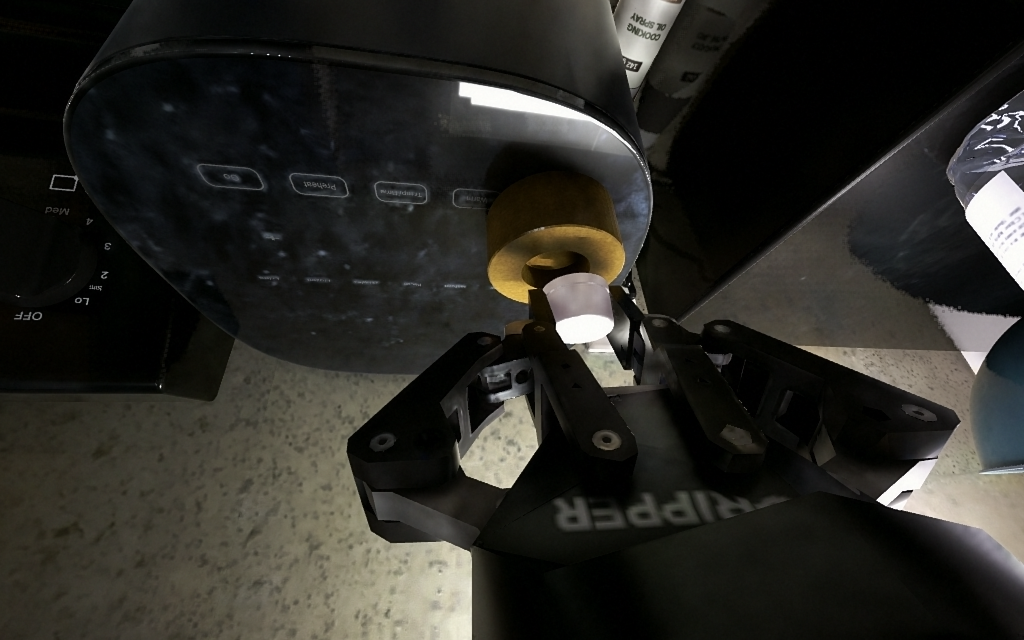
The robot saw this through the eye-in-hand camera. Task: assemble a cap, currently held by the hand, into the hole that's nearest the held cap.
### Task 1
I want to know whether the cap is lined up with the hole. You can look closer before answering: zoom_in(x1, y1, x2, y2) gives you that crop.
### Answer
zoom_in(460, 190, 650, 380)
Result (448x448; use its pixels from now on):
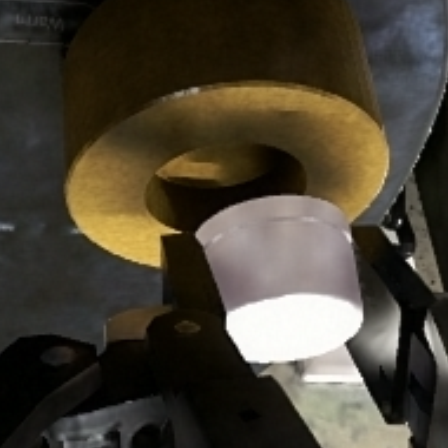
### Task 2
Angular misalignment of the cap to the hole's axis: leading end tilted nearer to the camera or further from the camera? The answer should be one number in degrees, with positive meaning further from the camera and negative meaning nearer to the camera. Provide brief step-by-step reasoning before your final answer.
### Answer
If it were straight, the cap would be seen about 59° from end-on
It's seen about 61° from end-on
Its tail end leans 61 - 59 = 2° further from the camera, so its leading end points nearer to the camera
Final answer: -2
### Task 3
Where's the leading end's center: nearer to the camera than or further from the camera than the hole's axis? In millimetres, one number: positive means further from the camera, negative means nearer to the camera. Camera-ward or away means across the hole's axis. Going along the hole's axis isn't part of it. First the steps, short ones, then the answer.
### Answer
Leading end at [270, 237], hole at [225, 192]
Gap along the axis ≈ 9.5 mm
Pushed straight in, it lands at [263, 195]
Its miss has a component of 8.2 px further from the camera
Scale that way ≈ 2.89 px/mm
Offset = 8.2 / 2.89 = 2.8 mm
Final answer: 2.8
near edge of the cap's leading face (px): [265, 196]
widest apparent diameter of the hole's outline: 164 px
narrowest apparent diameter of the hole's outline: 91 px
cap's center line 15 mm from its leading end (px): [280, 308]
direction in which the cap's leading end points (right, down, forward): [-0.05, -0.90, 0.44]
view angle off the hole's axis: 56°
